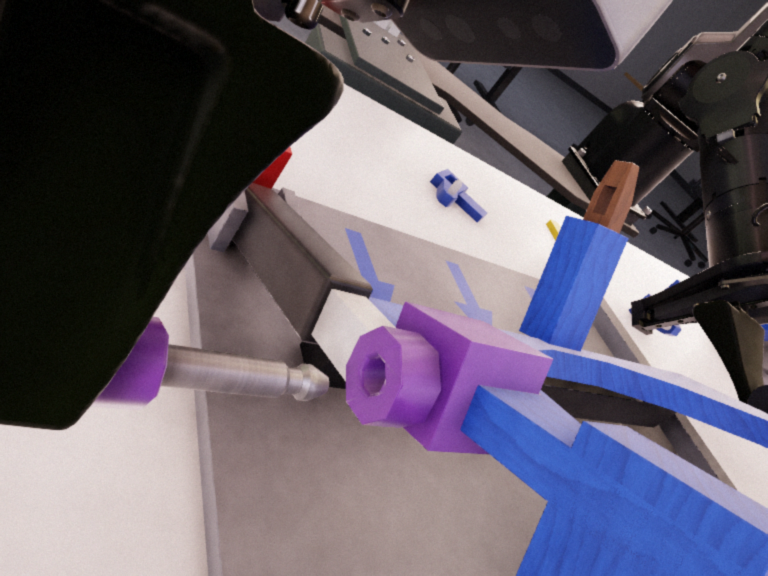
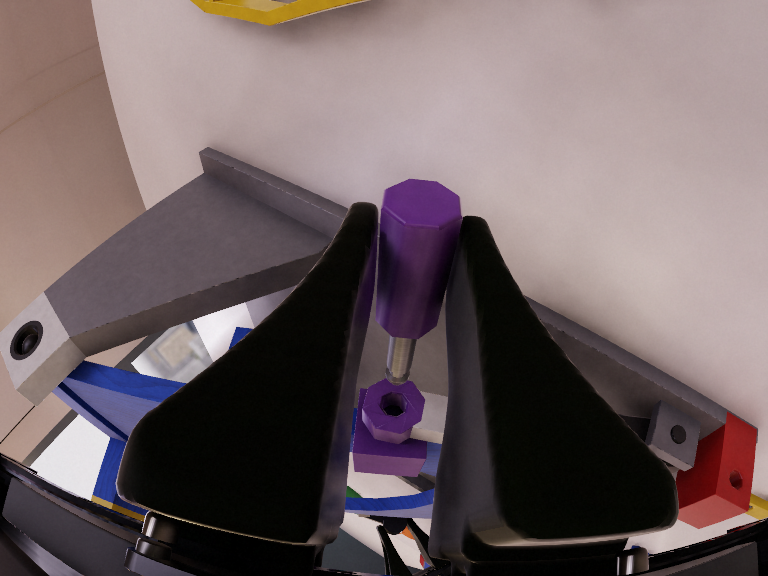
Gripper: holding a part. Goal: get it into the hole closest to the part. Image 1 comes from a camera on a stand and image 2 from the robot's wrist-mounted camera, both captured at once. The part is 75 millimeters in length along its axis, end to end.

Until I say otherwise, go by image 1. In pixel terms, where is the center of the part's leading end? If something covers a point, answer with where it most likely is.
[325, 384]
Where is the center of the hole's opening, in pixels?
[372, 374]
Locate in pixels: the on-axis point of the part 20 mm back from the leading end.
[242, 374]
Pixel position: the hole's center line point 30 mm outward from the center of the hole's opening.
[255, 360]
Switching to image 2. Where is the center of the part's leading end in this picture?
[396, 380]
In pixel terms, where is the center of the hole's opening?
[394, 404]
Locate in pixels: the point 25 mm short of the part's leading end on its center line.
[402, 340]
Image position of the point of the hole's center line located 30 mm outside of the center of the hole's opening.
[400, 362]
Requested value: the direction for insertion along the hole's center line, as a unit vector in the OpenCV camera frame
[-0.03, 0.67, 0.74]
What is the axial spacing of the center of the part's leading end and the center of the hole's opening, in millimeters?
12
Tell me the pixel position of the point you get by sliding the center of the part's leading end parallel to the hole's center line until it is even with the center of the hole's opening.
[394, 395]
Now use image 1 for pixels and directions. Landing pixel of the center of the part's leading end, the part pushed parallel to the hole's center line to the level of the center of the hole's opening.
[367, 388]
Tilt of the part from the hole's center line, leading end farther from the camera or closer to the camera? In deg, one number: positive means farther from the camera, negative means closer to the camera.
0
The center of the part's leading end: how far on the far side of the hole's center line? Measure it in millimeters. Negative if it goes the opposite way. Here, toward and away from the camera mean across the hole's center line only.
1
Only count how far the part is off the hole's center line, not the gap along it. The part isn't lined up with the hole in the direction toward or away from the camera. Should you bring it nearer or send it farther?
Nearer
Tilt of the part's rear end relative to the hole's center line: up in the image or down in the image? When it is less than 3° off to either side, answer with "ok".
ok
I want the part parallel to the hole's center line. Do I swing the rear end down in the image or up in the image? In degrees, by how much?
1° down
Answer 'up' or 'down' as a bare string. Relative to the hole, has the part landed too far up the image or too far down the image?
down
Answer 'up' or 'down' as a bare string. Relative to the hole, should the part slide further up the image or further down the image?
up
